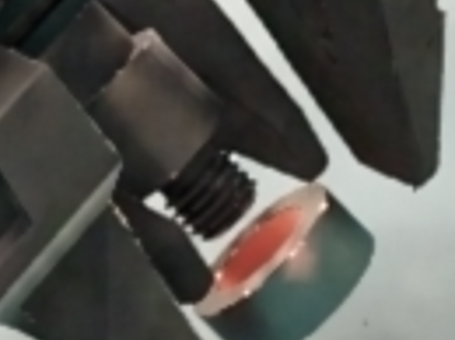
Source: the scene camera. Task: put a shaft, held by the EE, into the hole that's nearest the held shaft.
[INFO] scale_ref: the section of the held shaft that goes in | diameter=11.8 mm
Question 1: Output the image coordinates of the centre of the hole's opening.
(258, 248)

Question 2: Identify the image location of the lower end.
(234, 215)

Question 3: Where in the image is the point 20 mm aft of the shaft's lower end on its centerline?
(133, 114)

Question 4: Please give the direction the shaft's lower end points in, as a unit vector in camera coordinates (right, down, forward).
[0.68, 0.69, 0.25]

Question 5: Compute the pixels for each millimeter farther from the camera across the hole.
2.1

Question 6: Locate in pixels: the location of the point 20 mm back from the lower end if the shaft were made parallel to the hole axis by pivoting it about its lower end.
(134, 115)

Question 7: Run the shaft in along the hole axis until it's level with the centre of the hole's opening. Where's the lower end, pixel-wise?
(255, 237)

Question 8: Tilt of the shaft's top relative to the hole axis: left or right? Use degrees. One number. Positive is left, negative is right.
0

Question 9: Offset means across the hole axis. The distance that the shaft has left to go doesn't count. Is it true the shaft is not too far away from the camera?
No

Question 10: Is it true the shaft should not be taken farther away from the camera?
Yes
